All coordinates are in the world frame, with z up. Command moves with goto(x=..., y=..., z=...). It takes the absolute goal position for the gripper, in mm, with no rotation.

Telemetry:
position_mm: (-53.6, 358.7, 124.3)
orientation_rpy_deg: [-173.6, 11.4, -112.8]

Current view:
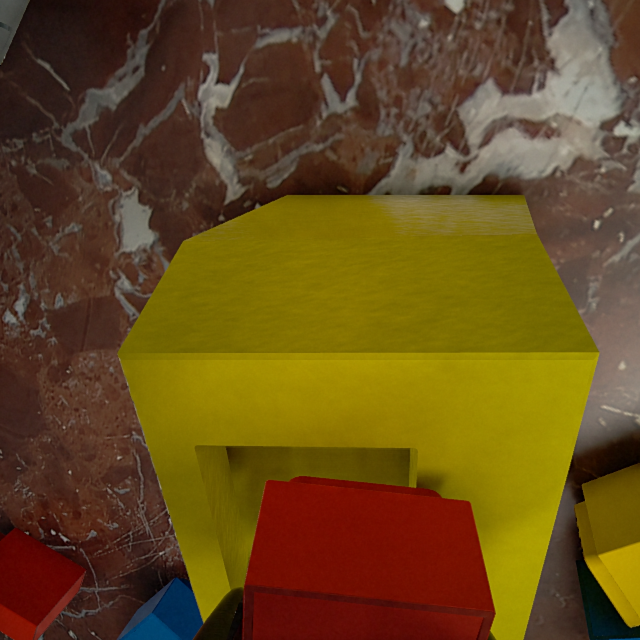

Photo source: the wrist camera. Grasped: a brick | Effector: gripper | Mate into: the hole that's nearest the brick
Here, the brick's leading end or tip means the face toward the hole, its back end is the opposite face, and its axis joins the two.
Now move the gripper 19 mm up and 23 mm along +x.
goto(x=-30.6, y=358.7, z=143.3)
